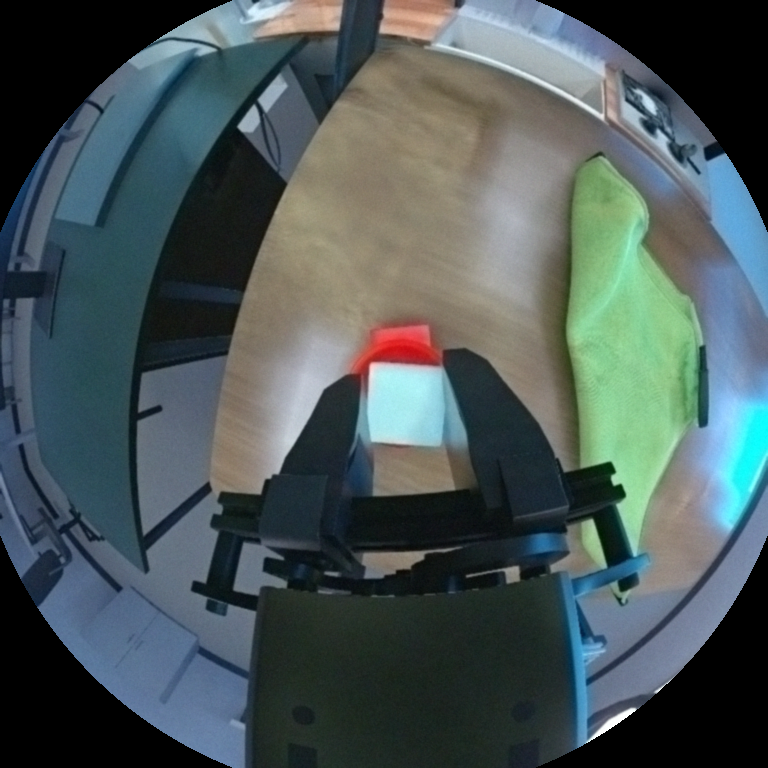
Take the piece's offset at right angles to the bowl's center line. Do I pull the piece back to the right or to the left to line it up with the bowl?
left
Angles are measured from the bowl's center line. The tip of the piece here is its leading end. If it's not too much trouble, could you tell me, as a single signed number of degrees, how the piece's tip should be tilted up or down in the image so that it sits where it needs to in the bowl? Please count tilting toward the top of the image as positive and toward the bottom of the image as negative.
+6.6°
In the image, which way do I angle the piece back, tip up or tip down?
Tip up
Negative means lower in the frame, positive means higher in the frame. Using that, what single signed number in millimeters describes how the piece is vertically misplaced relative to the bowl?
+3 mm
